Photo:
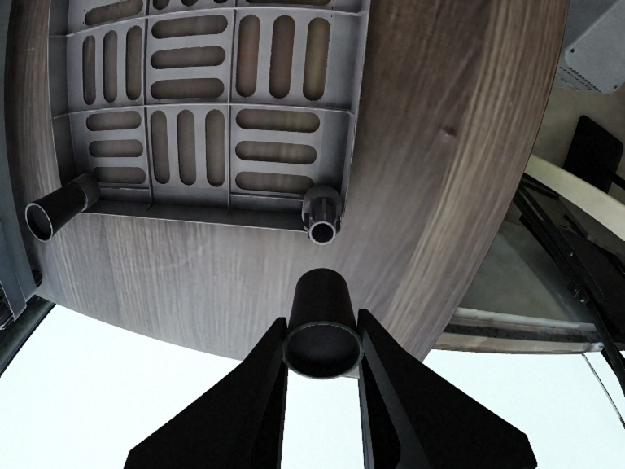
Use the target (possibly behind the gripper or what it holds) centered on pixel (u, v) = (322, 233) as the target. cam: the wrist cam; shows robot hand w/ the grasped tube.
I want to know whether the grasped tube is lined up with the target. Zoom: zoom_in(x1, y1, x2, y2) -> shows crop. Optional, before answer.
zoom_in(180, 160, 440, 420)
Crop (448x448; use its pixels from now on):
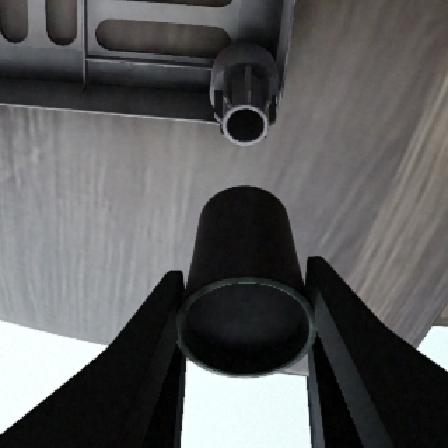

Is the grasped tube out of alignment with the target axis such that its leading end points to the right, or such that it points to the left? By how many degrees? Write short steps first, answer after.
Leading end at (243, 222)
30 mm back along its center line: (245, 299)
If it were straight, that would be at (244, 310)
The difference has a component of 1.0 px to the right
At about 4.82 px/mm, that's 1.0 / 4.82 = 0.2 mm
Its back end leans asin(0.2 / 30) = 0° that way
So: 0 degrees

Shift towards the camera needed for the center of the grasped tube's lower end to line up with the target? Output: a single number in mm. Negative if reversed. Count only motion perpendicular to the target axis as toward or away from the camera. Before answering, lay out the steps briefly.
Leading end at (243, 222), target at (245, 125)
Gap along the axis ≈ 35.7 mm
Pushed straight on, it lands at (243, 149)
Its miss has a component of 24.0 px further from the camera
Scale that way ≈ 2.85 px/mm
Offset = 24.0 / 2.85 = 8.4 mm
So: +8.4

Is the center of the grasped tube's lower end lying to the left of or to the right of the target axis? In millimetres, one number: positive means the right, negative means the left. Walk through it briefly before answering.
Leading end at (243, 222), target at (245, 125)
Gap along the axis ≈ 35.7 mm
Pushed straight on, it lands at (243, 149)
Its miss has a component of 2.1 px to the left
Scale that way ≈ 3.27 px/mm
Offset = 2.1 / 3.27 = 0.6 mm
So: -0.6

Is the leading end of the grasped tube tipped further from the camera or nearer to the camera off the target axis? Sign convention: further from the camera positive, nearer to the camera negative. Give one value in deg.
+6

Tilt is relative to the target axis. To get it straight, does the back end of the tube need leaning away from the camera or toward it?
Away from the camera
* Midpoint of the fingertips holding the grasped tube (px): (244, 285)
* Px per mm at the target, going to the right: 3.3
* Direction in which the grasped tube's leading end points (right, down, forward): [0.02, -0.38, 0.92]
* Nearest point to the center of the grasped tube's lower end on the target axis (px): (246, 195)
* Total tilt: 6 degrees
